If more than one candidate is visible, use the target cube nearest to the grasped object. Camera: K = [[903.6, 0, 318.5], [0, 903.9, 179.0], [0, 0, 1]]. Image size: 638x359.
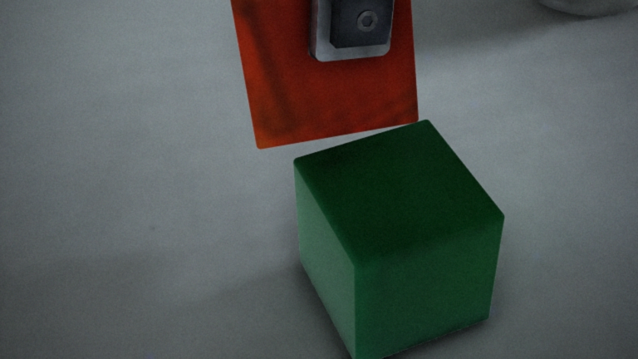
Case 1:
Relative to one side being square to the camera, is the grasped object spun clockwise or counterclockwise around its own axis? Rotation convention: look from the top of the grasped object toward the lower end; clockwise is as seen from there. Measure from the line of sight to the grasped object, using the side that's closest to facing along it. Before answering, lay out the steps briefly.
Across its lower end, its midline runs from (250, 113) to (401, 87)
Square to the camera, that would run from (250, 110) to (403, 90)
So it's rolled about 5° counterclockwise
Answer: counterclockwise

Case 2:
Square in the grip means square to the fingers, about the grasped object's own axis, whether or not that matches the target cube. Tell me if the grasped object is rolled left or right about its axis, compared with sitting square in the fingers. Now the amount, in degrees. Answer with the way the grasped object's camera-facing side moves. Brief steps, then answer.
Across its lower end, its midline runs from (250, 113) to (401, 87)
Square in the fingers, that would run from (253, 120) to (396, 80)
So it's rolled about 12° left
Answer: left, 12°

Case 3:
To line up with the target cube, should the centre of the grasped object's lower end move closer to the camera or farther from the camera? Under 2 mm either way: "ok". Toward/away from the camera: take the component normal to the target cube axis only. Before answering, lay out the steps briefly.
Lower end at (326, 100), target cube at (395, 185)
Gap along the axis ≈ 12.8 mm
Pushed straight on, it lands at (327, 130)
Its miss has a component of 54.6 px farther from the camera
Scale that way ≈ 2.11 px/mm
Offset = 54.6 / 2.11 = 25.9 mm
Answer: closer

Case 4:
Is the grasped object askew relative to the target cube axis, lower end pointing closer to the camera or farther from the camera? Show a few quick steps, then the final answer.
If it were straight, the grasped object would be seen about 51° from end-on
It's seen about 62° from end-on
Its top leans 62 - 51 = 11° farther from the camera, so its lower end points closer to the camera
Answer: closer

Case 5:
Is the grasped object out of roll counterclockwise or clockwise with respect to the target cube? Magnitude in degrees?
clockwise, 13°

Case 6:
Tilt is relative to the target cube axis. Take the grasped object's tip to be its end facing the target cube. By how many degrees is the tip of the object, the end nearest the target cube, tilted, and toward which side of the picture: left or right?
5° to the right

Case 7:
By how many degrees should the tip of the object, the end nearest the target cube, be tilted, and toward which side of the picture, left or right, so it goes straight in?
5° to the left
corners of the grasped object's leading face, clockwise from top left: (245, 80), (386, 56), (419, 123), (257, 151)
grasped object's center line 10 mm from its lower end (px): (323, 72)
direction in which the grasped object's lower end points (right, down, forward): [0.12, 0.84, 0.54]
